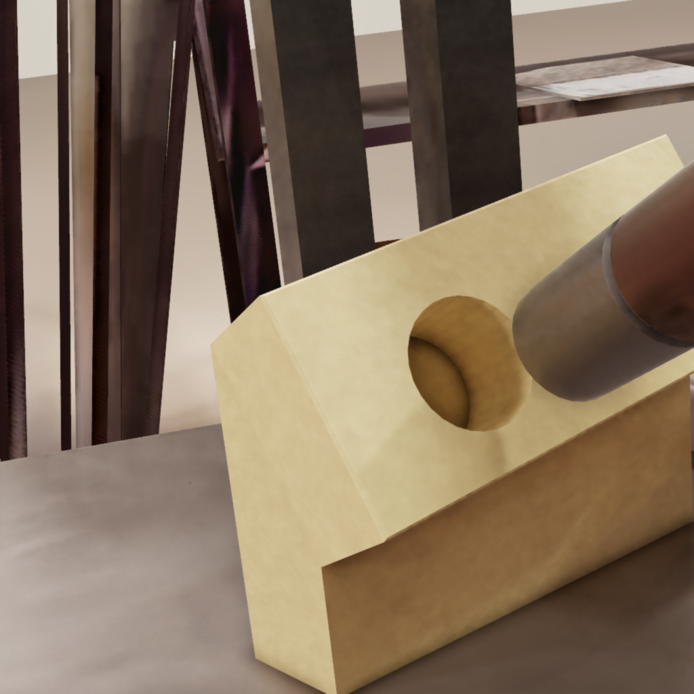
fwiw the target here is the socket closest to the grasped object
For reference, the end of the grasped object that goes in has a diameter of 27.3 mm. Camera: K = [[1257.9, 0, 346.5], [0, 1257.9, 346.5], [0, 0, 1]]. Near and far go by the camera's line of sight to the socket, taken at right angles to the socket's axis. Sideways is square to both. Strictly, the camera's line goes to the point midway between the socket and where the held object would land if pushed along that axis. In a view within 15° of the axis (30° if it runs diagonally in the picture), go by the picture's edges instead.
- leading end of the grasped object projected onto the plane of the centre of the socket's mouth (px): [518, 368]
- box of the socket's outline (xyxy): [408, 295, 532, 431]
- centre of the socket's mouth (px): [471, 362]
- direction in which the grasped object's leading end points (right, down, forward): [-0.39, 0.35, 0.85]
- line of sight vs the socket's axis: 34.6°
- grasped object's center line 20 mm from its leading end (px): [620, 306]
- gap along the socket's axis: 18.1 mm
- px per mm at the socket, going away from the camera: 3.8
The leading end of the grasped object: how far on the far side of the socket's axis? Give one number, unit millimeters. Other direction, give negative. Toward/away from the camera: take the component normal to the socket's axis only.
9.9
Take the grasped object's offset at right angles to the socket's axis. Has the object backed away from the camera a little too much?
Yes
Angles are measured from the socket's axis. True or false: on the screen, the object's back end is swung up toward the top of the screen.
True
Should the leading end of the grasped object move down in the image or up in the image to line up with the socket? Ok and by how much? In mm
6.3 mm up
